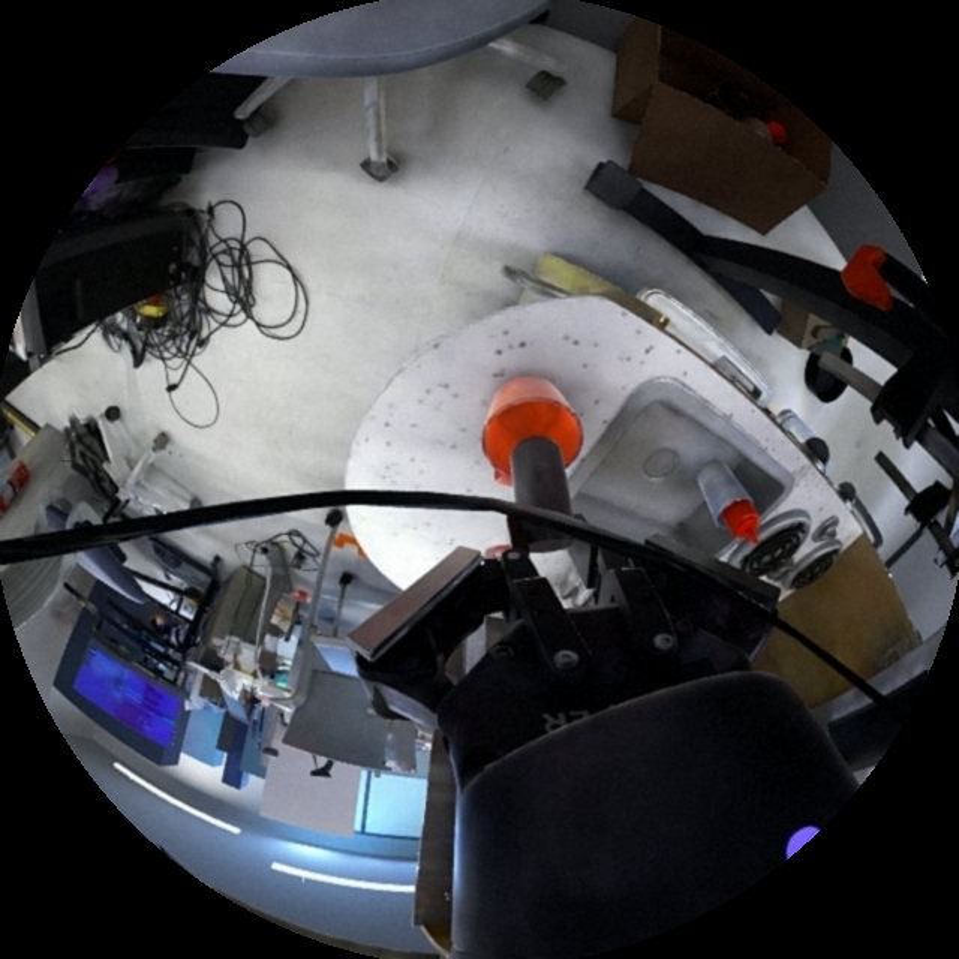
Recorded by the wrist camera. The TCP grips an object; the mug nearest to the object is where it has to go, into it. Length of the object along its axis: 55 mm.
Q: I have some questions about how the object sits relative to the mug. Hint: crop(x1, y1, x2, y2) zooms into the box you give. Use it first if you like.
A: crop(380, 310, 650, 580)
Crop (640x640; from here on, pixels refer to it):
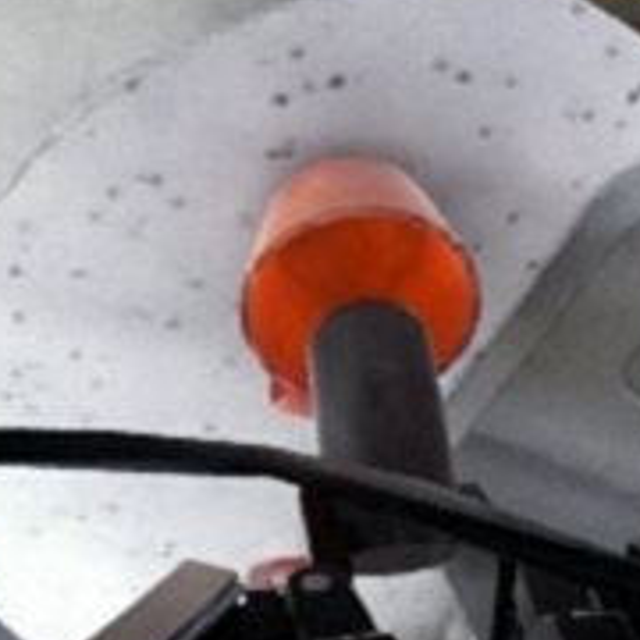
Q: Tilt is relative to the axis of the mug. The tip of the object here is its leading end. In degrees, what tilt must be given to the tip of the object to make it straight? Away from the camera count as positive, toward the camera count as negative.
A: +21°
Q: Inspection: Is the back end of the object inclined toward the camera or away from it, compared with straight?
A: The back end is inclined 21° away from the camera.
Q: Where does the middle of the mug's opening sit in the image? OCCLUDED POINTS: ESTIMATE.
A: [362, 315]
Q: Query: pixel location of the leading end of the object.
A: [366, 327]
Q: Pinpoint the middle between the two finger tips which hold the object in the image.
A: [386, 519]
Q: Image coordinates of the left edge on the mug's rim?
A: [250, 331]
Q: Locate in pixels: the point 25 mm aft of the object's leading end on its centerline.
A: [380, 426]
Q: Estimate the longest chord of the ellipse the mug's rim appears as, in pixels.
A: 224
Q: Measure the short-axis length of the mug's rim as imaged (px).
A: 181
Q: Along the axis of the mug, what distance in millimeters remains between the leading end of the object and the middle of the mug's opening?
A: 5 mm
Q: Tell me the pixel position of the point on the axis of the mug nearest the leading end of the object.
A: [363, 327]
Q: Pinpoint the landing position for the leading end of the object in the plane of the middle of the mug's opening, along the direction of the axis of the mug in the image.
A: [364, 315]
